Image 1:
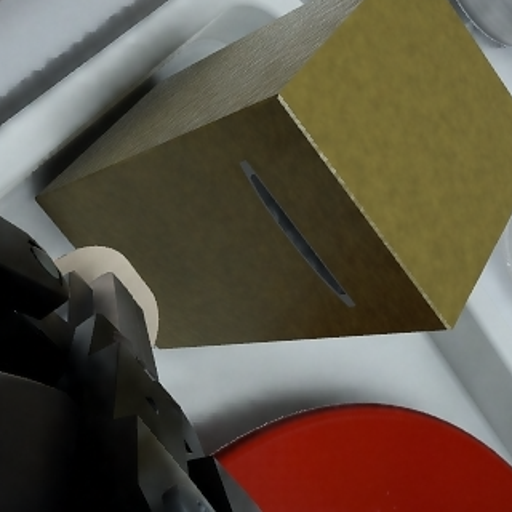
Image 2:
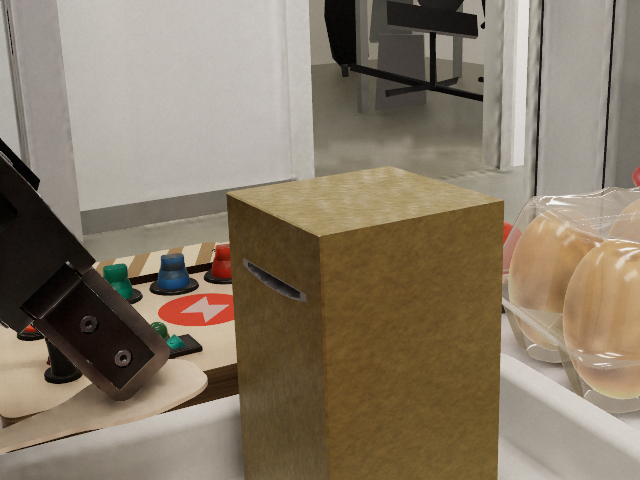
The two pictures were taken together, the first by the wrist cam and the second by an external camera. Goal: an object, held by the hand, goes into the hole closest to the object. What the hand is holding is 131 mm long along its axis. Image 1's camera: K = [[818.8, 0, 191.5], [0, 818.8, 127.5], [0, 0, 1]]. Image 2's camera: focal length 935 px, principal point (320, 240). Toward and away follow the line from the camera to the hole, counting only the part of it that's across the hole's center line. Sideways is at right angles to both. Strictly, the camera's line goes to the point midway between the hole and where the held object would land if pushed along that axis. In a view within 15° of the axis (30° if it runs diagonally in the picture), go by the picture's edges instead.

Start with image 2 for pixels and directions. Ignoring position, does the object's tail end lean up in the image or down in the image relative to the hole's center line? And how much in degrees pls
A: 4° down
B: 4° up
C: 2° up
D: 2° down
A
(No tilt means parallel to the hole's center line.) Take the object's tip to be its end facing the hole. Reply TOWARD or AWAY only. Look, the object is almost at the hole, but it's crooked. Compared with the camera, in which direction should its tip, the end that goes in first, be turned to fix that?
AWAY
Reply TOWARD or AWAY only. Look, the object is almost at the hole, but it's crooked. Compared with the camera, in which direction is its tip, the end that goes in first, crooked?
TOWARD
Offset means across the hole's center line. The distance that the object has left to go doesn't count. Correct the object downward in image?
No
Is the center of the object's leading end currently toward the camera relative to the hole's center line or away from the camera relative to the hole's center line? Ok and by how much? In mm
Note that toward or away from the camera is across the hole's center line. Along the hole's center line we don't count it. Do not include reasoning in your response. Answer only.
20.8 mm away
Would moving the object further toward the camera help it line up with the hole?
Yes
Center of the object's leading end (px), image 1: (137, 275)
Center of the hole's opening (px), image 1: (295, 236)
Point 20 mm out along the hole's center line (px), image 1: (243, 305)
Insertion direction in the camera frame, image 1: [0.56, -0.58, 0.59]
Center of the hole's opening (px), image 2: (273, 282)
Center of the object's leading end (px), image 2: (201, 371)
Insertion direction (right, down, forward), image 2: [0.87, -0.17, 0.47]
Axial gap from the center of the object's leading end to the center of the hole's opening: 19.3 mm
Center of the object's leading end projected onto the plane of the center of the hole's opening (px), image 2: (260, 356)
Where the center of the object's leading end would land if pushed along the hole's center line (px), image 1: (188, 217)
